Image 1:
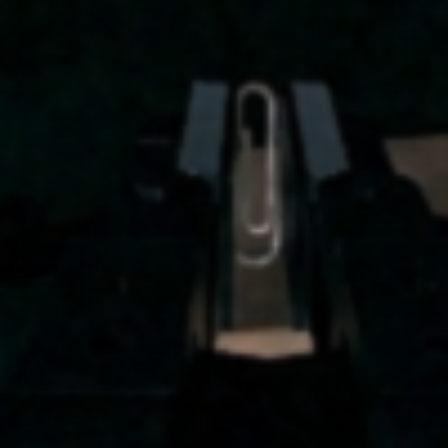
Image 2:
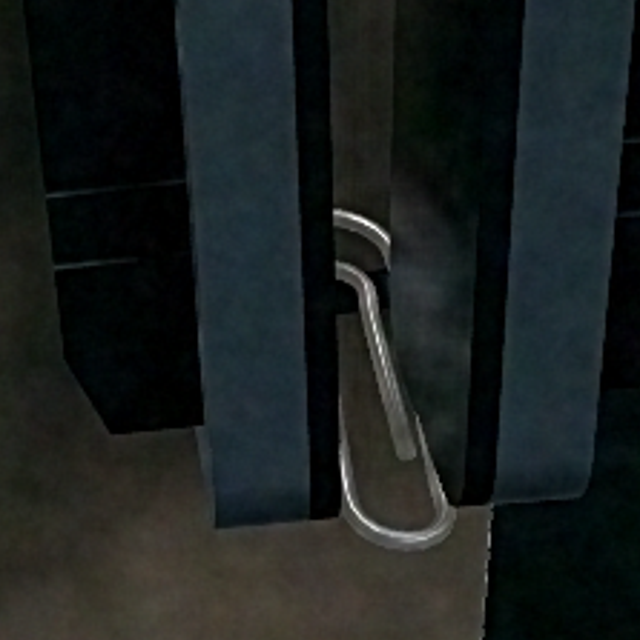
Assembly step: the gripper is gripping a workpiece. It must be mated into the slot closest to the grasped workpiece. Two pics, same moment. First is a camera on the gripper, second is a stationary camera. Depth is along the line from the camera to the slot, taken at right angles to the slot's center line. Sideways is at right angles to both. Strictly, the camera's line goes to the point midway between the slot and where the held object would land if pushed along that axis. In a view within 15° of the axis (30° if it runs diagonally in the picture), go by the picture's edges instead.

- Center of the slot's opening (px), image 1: [257, 252]
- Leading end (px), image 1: [253, 265]
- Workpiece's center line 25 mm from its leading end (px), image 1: [258, 110]
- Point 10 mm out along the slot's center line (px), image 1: [252, 197]
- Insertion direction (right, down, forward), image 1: [0.08, 0.94, 0.34]
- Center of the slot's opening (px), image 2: [315, 297]
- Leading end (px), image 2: [329, 211]
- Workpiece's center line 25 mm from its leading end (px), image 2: [383, 492]
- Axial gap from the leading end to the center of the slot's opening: 1.4 mm
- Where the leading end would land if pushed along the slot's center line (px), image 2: [323, 201]
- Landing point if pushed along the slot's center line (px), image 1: [254, 273]
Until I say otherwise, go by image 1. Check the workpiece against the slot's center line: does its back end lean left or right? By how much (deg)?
Right, 7 deg
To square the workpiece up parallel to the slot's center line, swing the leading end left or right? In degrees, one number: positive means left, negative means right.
-7
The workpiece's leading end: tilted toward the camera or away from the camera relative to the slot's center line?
Toward
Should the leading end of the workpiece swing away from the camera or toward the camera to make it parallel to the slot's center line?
Away
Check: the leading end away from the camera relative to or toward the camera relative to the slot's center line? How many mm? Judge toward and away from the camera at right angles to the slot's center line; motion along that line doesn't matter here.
Toward, 7.3 mm
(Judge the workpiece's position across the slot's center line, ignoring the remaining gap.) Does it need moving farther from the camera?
Yes.
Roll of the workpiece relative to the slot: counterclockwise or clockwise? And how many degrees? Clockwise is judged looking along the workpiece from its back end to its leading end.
Clockwise, 9 deg
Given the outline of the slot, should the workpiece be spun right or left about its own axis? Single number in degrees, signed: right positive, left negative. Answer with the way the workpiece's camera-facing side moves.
9
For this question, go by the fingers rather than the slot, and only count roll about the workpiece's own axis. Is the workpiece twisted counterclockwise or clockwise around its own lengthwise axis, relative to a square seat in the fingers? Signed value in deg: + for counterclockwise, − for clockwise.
-11
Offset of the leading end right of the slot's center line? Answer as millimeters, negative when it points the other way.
-0.9
